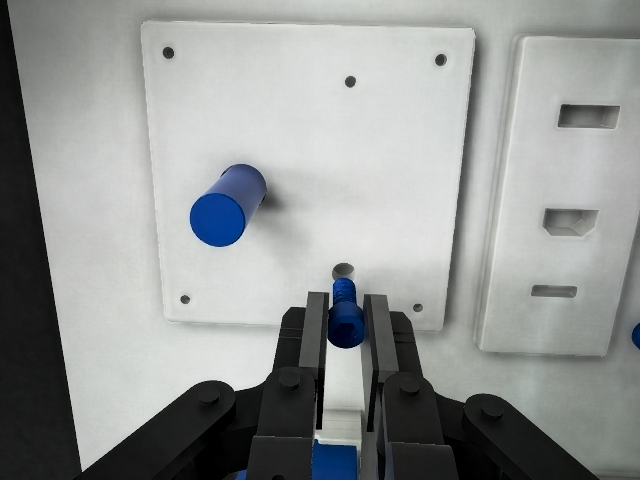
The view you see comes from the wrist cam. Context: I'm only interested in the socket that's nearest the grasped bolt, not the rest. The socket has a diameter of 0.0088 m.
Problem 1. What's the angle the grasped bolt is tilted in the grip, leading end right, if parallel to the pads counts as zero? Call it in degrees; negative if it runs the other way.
-1

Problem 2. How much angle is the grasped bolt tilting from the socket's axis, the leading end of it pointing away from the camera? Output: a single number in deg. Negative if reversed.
-5

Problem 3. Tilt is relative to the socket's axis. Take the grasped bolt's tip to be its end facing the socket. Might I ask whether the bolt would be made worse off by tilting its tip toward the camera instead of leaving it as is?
Yes

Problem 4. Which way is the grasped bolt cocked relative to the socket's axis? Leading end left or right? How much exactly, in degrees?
left, 1 degree

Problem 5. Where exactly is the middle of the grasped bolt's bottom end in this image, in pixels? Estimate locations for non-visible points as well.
(344,286)

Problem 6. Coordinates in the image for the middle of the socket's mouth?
(344,273)

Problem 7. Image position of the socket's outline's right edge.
(355,273)

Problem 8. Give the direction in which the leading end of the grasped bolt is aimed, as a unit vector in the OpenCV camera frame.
[0.02, -0.41, 0.91]

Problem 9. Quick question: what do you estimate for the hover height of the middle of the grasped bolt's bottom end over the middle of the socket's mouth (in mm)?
12.0 mm

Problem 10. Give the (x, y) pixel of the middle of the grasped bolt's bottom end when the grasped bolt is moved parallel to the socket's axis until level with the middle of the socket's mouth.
(343,273)

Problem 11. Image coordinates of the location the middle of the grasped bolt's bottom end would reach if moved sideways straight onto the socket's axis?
(344,286)
